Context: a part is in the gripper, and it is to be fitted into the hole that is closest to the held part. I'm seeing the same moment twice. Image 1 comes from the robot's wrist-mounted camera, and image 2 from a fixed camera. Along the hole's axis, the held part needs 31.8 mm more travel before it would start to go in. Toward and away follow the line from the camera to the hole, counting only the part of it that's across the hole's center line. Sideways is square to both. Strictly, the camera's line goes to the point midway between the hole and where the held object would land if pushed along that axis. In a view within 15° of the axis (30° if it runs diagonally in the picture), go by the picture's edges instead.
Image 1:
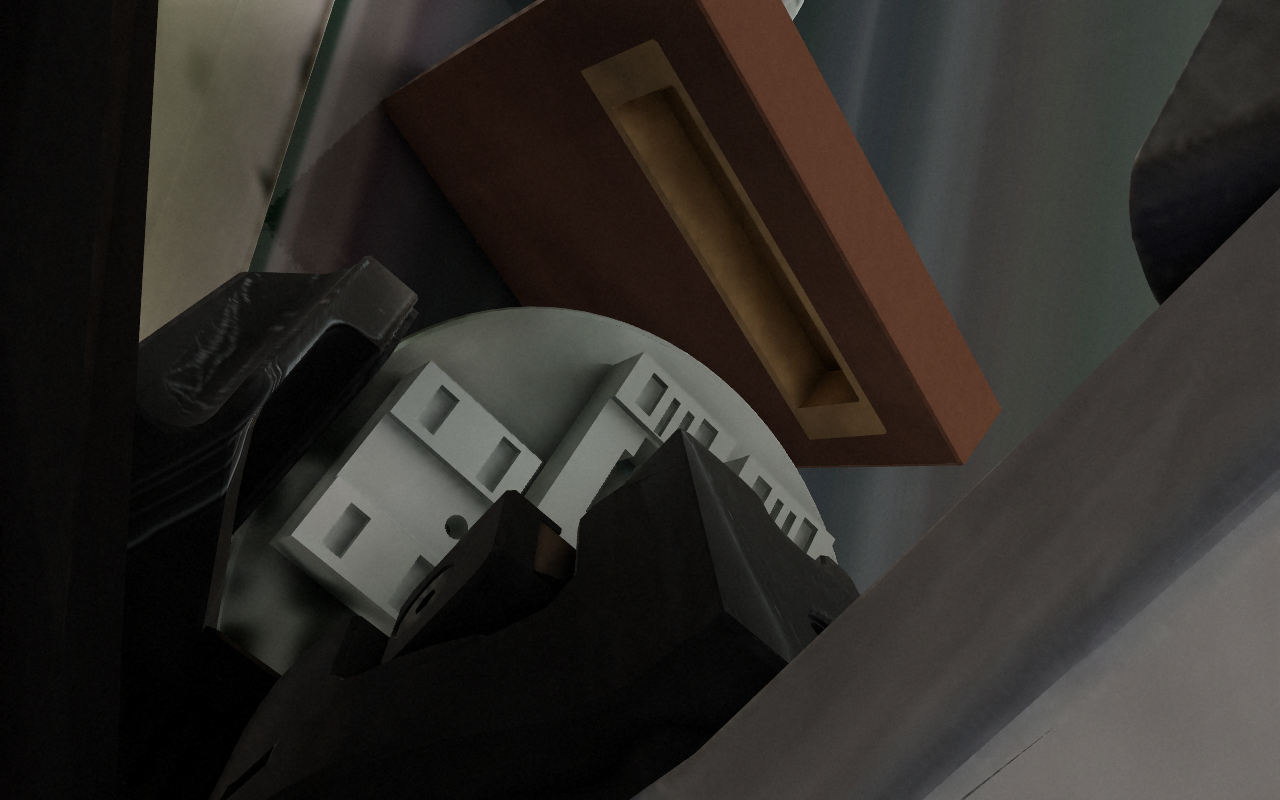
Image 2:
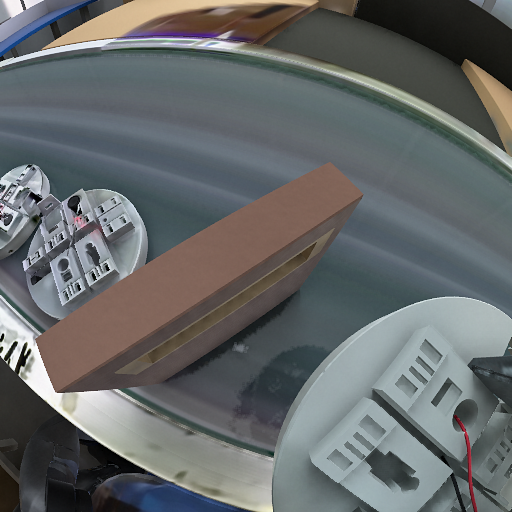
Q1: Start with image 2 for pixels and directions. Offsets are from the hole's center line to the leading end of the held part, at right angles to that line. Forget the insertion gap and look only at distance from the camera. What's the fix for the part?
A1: Move it away from the camera.
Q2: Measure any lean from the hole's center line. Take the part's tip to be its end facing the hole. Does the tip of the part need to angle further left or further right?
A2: Further right
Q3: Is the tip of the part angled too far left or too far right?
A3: Too far left
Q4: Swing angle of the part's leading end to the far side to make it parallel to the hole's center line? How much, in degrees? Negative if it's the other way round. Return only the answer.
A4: -3.5
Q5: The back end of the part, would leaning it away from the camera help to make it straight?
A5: Yes
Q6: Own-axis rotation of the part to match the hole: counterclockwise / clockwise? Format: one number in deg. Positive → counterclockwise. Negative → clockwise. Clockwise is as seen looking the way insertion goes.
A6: -8.3
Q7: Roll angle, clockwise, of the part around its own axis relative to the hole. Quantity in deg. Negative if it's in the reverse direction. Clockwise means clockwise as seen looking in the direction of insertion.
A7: -8.3
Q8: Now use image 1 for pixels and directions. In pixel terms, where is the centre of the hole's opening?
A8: (739,259)
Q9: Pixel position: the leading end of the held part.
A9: (719,404)
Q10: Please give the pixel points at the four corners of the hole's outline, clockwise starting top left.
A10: (611,108), (671,81), (862,403), (797,408)
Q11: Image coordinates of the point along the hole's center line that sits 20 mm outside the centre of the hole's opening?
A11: (679,322)
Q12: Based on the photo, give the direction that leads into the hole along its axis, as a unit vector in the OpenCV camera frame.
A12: [0.59, -0.63, 0.50]
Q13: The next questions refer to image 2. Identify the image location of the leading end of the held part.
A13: (327,359)
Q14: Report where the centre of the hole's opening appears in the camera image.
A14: (233,305)
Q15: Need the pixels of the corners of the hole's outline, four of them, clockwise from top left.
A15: (135,361), (318,240), (306,260), (152,363)
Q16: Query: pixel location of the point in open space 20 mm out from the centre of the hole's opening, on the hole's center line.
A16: (268,353)
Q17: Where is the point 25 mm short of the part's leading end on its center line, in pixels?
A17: (385,412)
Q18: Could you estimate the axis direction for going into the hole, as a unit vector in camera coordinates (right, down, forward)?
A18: [-0.59, -0.75, 0.30]
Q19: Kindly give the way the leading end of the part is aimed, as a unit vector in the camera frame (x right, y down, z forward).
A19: [-0.69, -0.64, 0.34]
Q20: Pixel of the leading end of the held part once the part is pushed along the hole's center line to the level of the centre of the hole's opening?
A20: (261,275)
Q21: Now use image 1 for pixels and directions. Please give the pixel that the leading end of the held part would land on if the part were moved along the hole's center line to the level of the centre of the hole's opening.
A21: (815,296)
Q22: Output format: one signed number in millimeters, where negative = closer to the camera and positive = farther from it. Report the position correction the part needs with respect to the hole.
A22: 7.1
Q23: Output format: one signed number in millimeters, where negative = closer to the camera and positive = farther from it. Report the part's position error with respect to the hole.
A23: -7.1
